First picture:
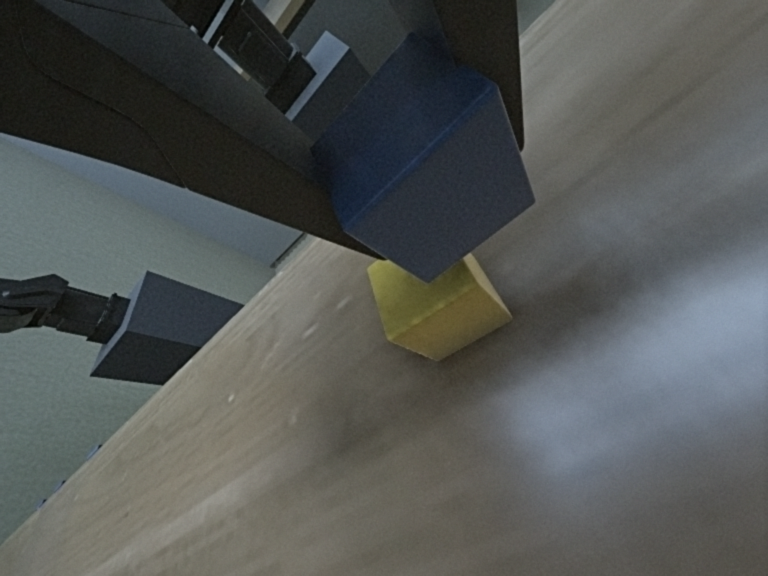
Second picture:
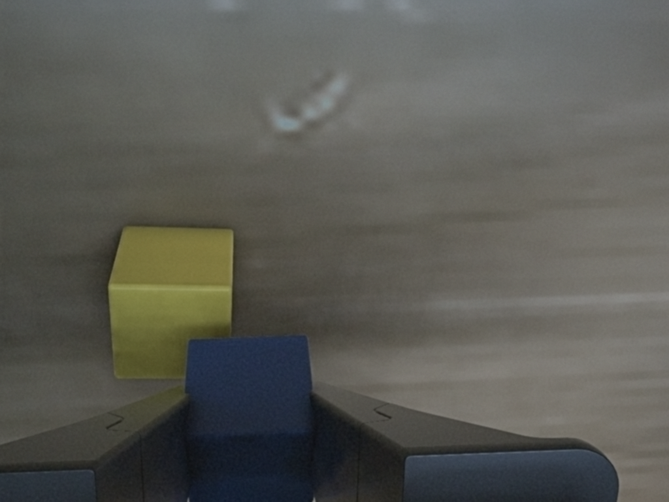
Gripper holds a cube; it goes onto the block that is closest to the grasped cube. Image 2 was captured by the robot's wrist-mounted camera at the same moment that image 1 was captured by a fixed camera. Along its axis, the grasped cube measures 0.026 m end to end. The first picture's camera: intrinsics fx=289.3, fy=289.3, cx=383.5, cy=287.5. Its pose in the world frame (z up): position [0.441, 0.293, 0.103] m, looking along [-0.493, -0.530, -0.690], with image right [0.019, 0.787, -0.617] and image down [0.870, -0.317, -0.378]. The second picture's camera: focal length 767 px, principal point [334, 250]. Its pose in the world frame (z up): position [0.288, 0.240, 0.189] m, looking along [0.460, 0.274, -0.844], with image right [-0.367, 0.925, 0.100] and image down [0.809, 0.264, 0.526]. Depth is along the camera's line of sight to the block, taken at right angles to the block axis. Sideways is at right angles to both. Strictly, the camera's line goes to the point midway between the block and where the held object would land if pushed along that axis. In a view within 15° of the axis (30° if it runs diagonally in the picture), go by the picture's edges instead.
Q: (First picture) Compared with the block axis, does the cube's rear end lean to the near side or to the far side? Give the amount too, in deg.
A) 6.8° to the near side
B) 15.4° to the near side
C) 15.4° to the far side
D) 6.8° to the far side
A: A
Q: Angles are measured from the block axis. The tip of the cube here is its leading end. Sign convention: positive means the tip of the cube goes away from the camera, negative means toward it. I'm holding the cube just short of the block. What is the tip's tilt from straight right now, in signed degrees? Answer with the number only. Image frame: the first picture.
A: 6.8
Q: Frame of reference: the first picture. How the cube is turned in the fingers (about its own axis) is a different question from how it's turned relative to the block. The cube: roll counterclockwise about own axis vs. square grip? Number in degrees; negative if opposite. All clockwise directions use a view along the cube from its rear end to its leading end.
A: +1.3
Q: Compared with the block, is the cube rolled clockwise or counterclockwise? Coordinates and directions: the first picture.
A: counterclockwise
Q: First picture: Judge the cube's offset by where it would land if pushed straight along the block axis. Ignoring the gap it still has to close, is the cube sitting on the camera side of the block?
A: Yes
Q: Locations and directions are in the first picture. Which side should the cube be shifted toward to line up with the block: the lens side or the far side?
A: the far side
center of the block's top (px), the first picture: [411, 274]
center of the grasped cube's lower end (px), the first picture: [449, 210]
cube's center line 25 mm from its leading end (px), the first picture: [382, 128]
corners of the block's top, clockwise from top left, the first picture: [364, 267], [435, 212], [478, 283], [386, 342]
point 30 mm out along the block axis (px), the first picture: [328, 212]
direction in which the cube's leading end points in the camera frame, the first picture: [0.58, 0.29, 0.76]
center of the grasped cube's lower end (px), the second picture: [249, 373]
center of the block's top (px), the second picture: [171, 335]
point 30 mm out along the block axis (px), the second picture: [159, 429]
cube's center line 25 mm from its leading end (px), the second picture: [250, 468]
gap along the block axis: 11.6 mm
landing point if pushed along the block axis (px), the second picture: [249, 341]
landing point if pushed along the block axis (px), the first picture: [471, 236]
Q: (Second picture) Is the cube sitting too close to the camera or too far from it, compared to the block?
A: Too far
